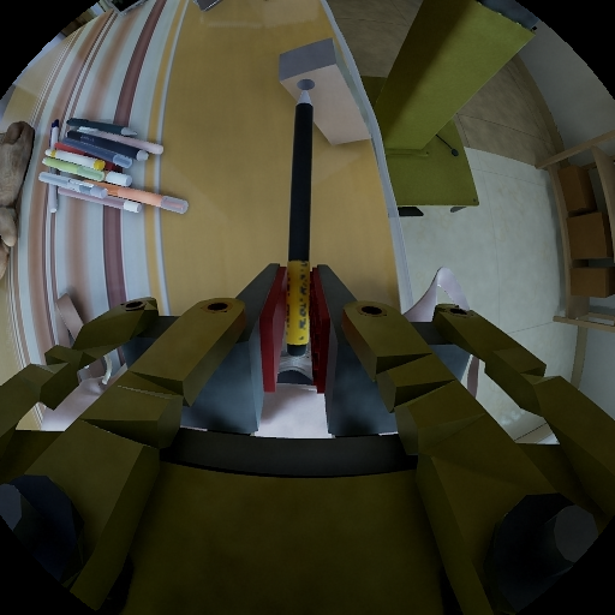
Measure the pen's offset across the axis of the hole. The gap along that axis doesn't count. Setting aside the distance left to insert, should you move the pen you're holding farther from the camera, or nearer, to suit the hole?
Farther

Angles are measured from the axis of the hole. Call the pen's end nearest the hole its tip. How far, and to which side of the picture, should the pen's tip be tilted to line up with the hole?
4° to the left

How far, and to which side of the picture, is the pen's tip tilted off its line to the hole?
4° to the right

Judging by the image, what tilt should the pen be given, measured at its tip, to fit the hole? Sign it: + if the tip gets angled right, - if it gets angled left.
-4°
